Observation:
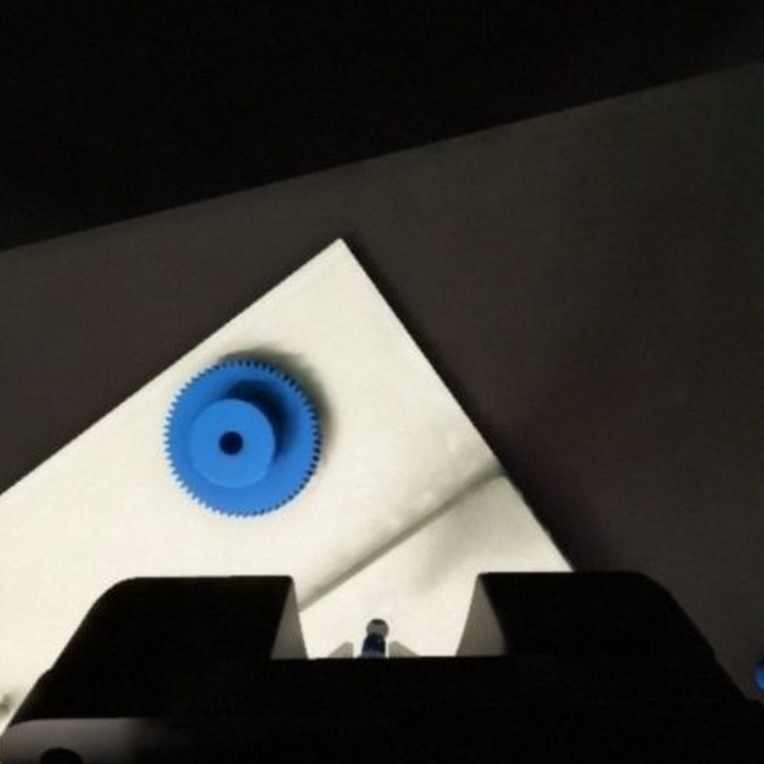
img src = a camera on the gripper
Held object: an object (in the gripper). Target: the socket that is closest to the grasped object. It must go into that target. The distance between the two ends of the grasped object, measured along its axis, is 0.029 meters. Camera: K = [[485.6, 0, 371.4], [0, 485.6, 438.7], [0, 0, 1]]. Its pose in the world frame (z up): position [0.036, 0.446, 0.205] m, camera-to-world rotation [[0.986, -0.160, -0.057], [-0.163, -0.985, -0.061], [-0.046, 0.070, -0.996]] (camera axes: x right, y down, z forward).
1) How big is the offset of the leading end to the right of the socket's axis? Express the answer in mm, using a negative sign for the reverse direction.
-0.7
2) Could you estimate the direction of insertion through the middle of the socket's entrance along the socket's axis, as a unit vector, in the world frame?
[0.00, 0.00, -1.00]
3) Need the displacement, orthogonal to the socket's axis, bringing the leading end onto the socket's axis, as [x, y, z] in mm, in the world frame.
[-0.3, -4.1, 0.0]
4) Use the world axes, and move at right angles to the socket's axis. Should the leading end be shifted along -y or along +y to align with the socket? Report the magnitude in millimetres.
-y, 4.1 mm
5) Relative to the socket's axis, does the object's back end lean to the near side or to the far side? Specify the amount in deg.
Near side, 5°
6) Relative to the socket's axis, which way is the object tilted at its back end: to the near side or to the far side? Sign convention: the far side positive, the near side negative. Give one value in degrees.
-5
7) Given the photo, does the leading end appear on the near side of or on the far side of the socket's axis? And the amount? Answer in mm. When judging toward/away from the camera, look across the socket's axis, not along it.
Near side, 4.0 mm
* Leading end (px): [374, 644]
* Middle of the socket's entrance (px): [377, 629]
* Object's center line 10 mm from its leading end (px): [373, 656]
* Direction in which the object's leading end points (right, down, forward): [0.04, 0.02, 1.00]
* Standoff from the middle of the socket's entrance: 19.7 mm
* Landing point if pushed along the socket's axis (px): [376, 619]
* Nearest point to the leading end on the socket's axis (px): [375, 655]
